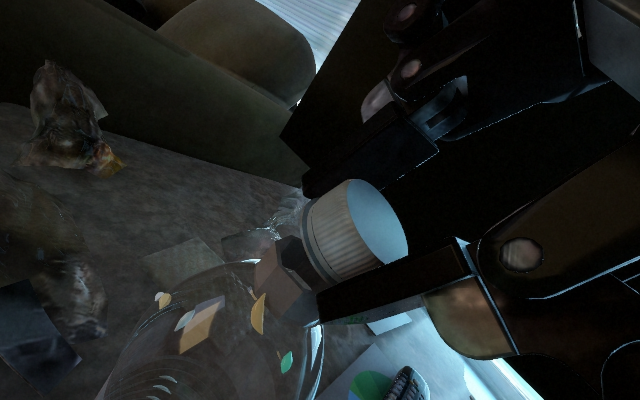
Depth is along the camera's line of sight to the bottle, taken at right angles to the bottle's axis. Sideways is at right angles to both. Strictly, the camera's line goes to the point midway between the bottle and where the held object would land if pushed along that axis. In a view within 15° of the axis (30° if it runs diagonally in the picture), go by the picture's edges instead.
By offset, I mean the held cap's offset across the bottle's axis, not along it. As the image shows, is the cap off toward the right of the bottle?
Yes

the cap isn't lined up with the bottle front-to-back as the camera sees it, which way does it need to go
forward, toward the camera

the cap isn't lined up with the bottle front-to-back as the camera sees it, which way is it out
back, away from the camera

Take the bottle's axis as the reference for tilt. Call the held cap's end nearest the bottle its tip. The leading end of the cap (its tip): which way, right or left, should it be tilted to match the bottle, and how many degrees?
Right, 17°

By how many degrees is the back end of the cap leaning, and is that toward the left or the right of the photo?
17°, toward the right.

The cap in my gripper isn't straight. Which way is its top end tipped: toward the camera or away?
Toward the camera.

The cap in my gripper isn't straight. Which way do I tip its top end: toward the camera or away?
Away from the camera.

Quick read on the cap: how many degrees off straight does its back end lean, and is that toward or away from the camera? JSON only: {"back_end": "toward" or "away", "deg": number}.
{"back_end": "toward", "deg": 12}
